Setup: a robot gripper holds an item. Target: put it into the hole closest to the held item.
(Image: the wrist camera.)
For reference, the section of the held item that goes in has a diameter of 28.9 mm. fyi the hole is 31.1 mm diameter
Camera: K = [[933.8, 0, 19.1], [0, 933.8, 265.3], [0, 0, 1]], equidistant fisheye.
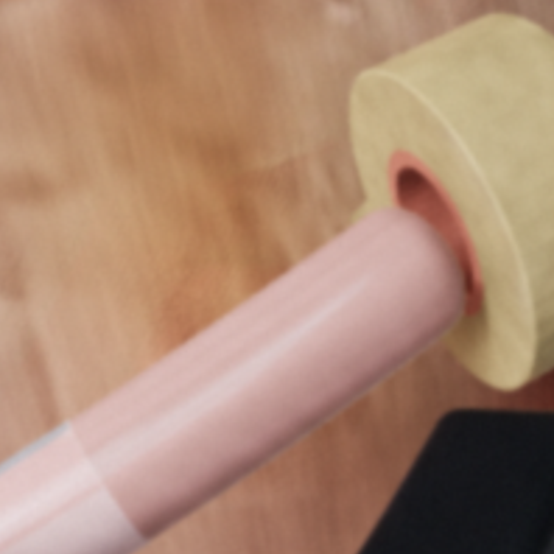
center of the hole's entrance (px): [433, 233]
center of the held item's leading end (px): [441, 247]
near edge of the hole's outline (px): [456, 221]
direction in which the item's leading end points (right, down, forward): [0.82, -0.56, -0.06]
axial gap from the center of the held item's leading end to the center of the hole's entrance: 2.2 mm

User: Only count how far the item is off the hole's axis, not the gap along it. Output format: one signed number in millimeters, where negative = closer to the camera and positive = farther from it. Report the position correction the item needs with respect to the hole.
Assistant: 6.9

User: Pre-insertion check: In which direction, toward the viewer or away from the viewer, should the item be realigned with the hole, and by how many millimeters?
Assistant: Away from the viewer, 6.9 mm
